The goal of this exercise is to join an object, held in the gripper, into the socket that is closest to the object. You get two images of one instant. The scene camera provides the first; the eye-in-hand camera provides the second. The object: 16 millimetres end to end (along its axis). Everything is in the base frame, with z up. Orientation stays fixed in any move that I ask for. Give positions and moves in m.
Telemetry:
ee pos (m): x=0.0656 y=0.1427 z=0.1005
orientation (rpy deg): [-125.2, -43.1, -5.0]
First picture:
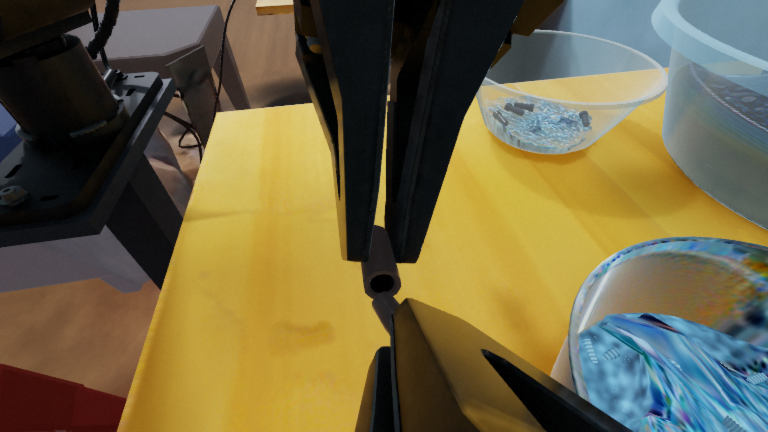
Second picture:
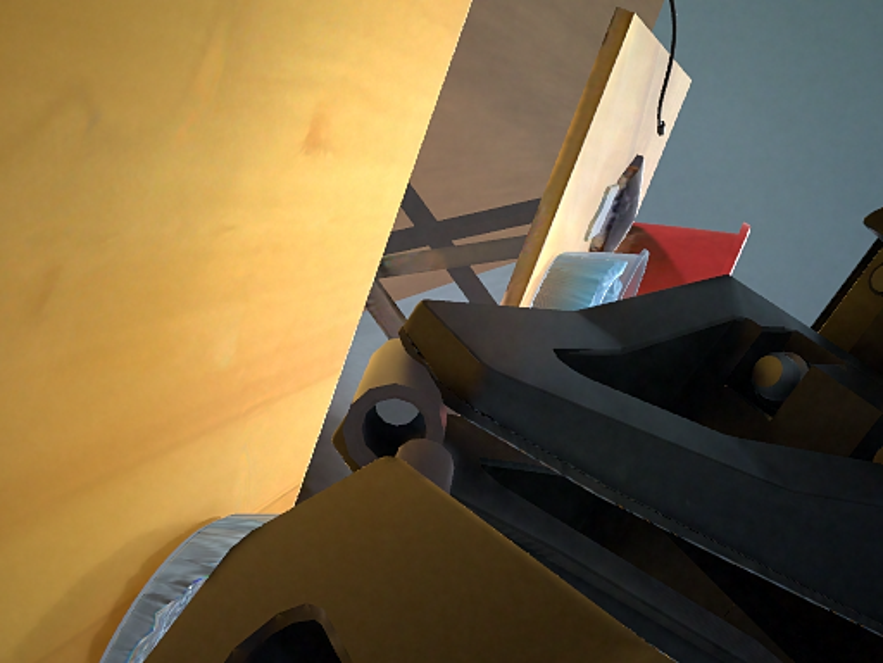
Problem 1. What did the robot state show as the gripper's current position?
x=0.0656 y=0.1427 z=0.1005

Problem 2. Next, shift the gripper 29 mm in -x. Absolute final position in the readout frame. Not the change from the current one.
x=0.0366 y=0.1427 z=0.1005

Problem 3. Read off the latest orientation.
[-125.2, -43.1, -5.0]
